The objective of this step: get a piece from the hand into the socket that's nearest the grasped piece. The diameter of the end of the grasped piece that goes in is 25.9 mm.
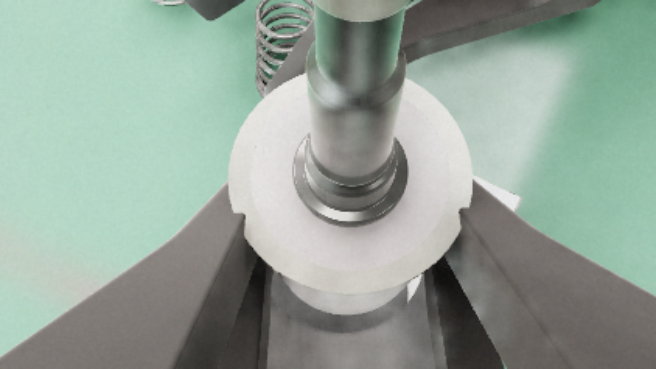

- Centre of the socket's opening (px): (341, 250)
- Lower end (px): (345, 244)
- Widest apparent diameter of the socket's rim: 166 px
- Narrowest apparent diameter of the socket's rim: 158 px
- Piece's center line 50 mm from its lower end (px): (353, 108)
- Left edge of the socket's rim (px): (258, 245)
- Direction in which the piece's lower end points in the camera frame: [0.01, 0.30, 0.95]
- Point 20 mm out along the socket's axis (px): (343, 209)
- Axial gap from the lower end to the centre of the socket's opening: 3.1 mm
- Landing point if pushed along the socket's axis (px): (345, 250)
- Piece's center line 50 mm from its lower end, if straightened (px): (356, 89)
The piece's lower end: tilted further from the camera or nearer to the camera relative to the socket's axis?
Further
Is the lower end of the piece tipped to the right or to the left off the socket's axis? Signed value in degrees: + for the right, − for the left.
0
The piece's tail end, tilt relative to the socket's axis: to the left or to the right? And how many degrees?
0 degrees
